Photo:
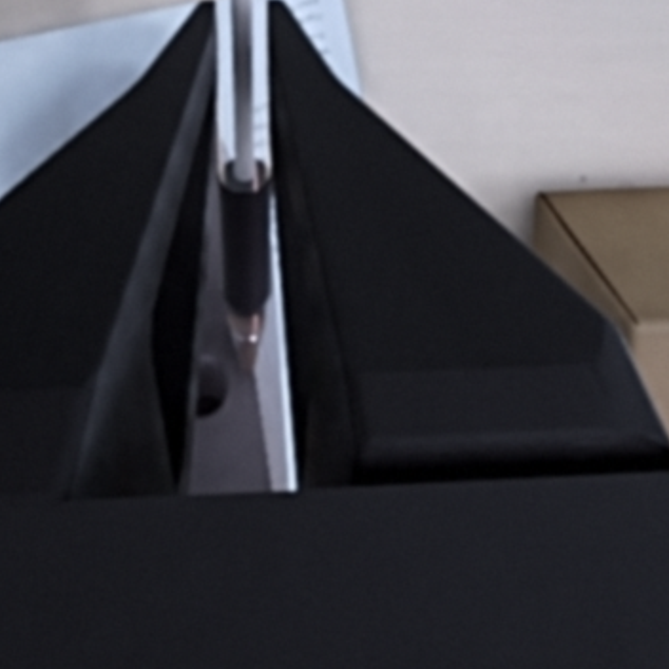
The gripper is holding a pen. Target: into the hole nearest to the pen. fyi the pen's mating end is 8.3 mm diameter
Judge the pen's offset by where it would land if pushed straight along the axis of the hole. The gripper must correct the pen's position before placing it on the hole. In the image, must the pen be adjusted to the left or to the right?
To the left
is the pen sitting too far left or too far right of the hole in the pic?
too far right
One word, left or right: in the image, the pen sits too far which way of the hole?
right
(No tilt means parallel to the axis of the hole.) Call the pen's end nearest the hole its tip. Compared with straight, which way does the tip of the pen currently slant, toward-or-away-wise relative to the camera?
Toward the camera
